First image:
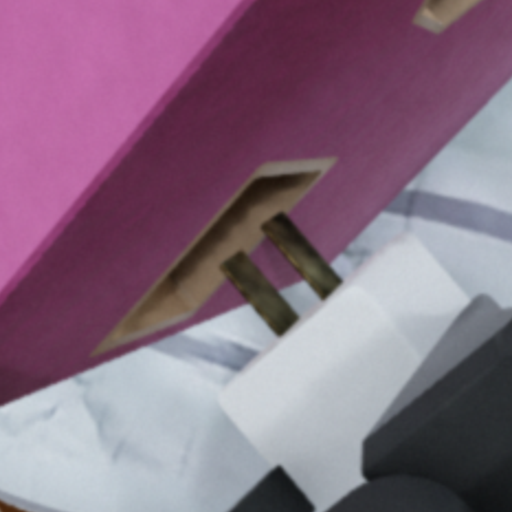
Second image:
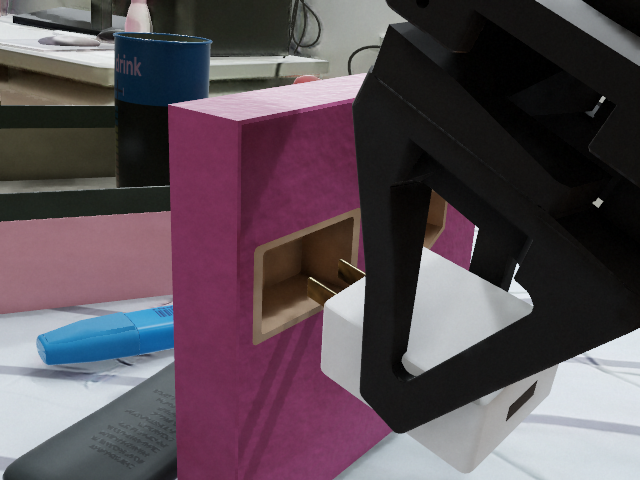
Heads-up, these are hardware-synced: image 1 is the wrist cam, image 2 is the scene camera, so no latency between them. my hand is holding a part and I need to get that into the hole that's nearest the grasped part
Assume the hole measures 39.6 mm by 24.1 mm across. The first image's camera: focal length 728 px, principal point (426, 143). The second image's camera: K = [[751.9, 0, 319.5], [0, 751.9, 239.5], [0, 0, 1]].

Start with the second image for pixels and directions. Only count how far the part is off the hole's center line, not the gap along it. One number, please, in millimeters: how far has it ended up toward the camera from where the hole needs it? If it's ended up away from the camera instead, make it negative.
-5.2 mm

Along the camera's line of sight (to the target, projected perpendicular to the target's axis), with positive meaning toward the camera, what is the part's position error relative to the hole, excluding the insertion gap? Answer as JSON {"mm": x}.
{"mm": -5.2}

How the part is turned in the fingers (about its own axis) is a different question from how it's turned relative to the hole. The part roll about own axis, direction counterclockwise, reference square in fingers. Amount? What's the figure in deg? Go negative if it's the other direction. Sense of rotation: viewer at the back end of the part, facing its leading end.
16

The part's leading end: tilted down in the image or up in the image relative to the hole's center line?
up

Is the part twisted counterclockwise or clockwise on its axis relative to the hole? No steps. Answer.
counterclockwise
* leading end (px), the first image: (250, 238)
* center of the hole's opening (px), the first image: (221, 251)
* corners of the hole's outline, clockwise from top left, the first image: (255, 177), (324, 169), (194, 309), (106, 342)
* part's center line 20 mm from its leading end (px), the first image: (323, 324)
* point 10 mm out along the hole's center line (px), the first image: (256, 294)
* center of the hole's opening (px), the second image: (310, 272)
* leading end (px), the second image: (324, 276)
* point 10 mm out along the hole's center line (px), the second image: (338, 283)
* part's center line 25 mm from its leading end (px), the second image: (391, 319)
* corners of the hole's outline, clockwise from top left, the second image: (263, 251), (354, 215), (349, 290), (261, 335)
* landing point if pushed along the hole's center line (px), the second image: (320, 275)
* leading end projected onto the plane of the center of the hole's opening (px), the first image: (244, 231)
